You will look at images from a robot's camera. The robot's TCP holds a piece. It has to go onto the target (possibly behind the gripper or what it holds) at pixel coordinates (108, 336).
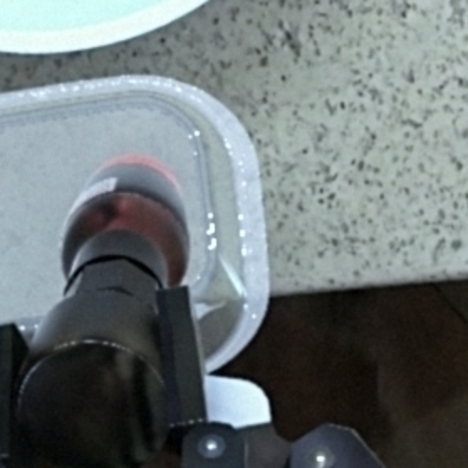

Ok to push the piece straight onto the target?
Not yet. Move the piece 3.3 mm to the far side. Then slide it straight on.
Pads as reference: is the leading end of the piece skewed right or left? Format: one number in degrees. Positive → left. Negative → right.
-1.0
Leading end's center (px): x=103, y=357
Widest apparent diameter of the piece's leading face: 143 px
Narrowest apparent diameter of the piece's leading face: 129 px
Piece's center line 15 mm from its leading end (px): x=97, y=388
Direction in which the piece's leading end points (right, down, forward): [0.06, -0.46, 0.89]
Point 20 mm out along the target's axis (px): x=101, y=371
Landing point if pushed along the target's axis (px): x=109, y=325
